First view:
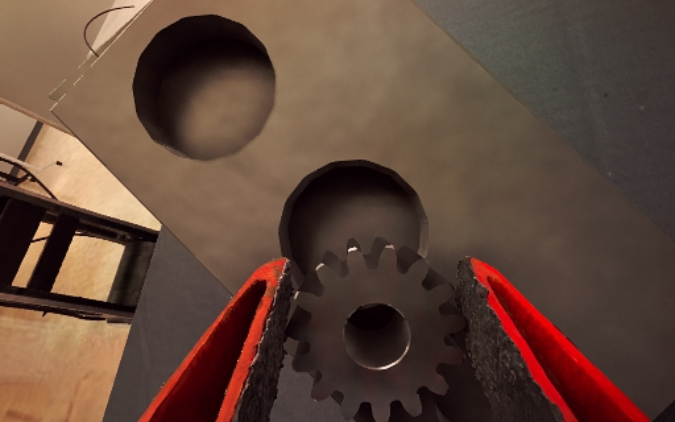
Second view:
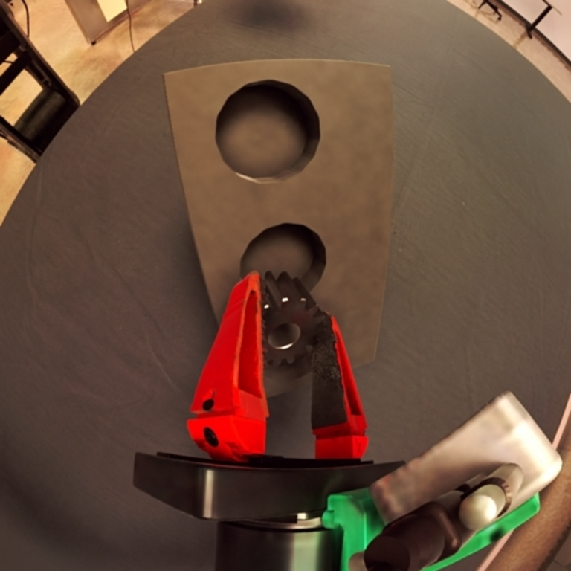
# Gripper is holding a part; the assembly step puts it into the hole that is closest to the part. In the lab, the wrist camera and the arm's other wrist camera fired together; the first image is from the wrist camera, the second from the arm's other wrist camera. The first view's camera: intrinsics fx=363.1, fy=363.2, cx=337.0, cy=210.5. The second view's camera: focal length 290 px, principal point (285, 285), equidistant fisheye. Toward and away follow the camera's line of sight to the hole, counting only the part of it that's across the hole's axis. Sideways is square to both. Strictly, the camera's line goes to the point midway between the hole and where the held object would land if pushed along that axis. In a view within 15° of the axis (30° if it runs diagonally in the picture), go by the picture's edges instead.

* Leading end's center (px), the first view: (369, 306)
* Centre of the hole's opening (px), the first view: (352, 234)
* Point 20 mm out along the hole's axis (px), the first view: (351, 239)
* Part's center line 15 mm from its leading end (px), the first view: (373, 321)
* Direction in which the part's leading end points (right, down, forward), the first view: [0.02, -0.01, 1.00]
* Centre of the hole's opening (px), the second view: (284, 266)
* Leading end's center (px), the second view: (269, 304)
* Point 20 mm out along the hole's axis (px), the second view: (298, 286)
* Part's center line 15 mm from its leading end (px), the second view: (277, 322)
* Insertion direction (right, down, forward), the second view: [-0.32, -0.49, 0.81]
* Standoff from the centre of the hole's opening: 3 mm
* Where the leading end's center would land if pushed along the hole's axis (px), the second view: (267, 301)
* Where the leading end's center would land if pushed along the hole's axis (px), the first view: (369, 303)

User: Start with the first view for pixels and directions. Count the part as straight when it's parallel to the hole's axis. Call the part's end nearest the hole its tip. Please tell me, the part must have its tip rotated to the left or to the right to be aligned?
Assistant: To the right.

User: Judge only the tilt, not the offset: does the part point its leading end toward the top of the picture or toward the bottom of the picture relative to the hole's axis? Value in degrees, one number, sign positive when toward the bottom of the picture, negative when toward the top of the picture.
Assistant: -1

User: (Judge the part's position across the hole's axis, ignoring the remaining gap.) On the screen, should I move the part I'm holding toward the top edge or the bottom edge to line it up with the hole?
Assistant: top

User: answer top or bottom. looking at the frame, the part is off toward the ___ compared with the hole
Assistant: bottom

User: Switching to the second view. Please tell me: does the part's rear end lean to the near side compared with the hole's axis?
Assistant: No

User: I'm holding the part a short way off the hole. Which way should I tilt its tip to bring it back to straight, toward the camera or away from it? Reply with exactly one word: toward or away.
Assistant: away
